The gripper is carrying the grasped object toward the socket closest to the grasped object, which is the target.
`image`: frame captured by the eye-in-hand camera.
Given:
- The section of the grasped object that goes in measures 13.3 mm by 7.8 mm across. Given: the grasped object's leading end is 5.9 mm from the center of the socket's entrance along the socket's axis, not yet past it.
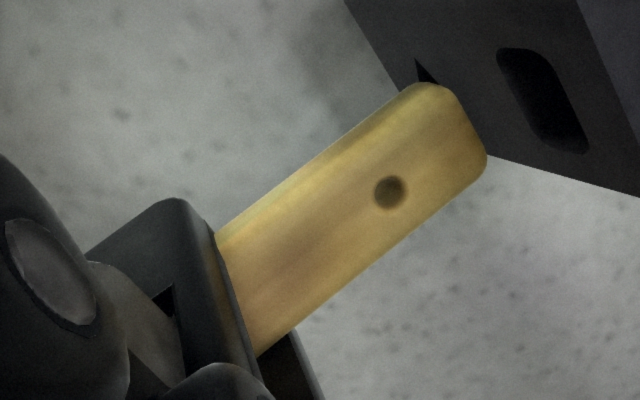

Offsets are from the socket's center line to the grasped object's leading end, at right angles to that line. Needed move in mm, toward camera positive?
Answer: 5.3 mm
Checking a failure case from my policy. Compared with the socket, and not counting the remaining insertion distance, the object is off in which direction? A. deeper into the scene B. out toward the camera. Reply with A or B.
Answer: A
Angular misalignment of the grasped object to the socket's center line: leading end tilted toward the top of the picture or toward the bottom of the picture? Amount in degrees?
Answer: 4° down
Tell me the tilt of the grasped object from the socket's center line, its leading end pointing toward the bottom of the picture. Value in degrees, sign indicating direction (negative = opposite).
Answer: +4
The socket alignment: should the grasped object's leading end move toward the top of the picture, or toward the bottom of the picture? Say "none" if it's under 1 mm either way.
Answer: down
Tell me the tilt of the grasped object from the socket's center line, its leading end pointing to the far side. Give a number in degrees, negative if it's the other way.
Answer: -4
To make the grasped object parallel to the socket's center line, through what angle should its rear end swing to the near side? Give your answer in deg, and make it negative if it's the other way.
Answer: +4
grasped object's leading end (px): (461, 118)
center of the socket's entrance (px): (542, 102)
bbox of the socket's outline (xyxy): [495, 47, 589, 154]
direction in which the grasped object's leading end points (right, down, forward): [0.79, -0.61, 0.10]
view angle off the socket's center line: 62°
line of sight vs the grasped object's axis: 71°
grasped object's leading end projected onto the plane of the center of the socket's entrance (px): (496, 87)
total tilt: 6°
